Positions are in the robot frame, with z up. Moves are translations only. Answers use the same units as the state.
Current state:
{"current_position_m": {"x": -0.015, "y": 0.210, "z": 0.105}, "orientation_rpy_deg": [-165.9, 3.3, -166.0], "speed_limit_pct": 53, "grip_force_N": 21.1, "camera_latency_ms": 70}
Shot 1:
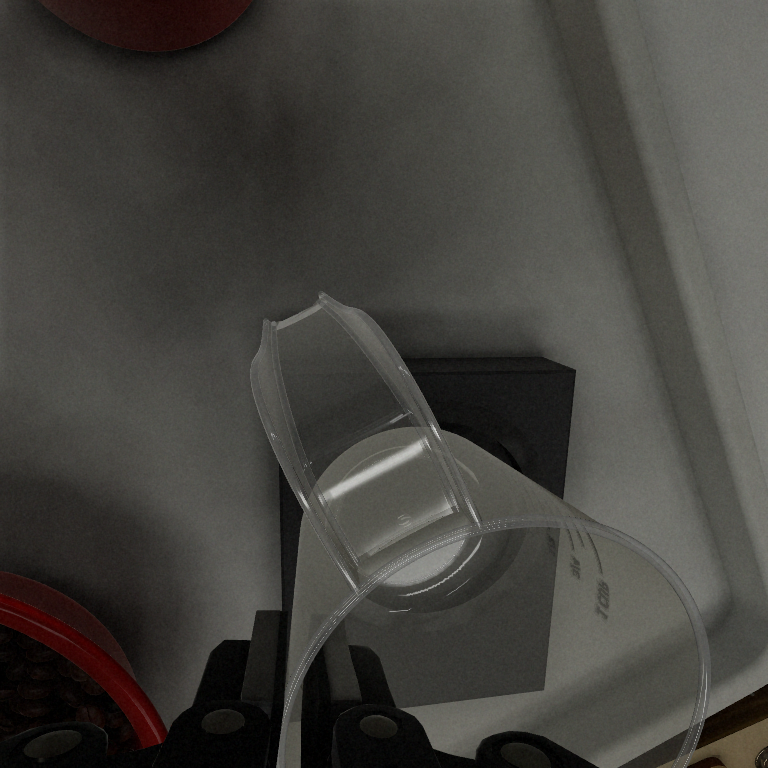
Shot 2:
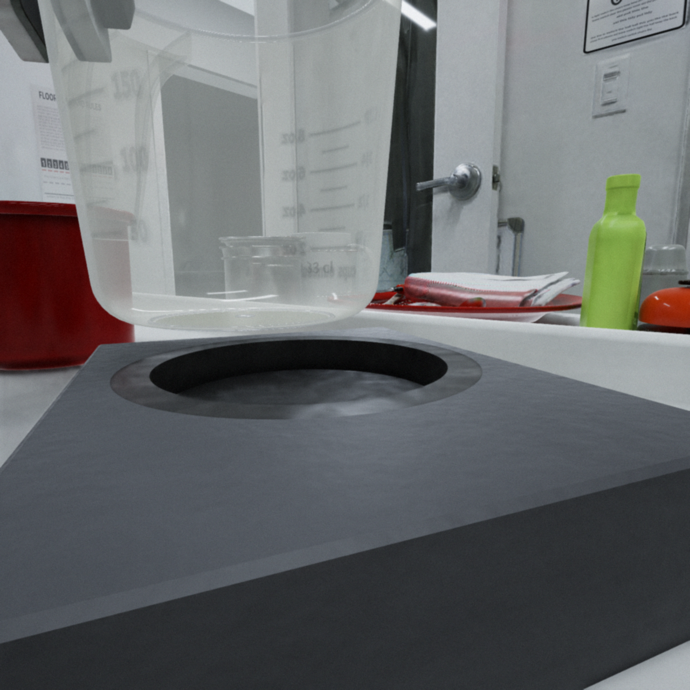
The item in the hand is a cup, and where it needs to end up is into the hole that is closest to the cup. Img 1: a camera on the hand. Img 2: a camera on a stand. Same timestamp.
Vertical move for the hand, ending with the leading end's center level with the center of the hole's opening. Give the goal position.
{"x": -0.015, "y": 0.210, "z": 0.094}
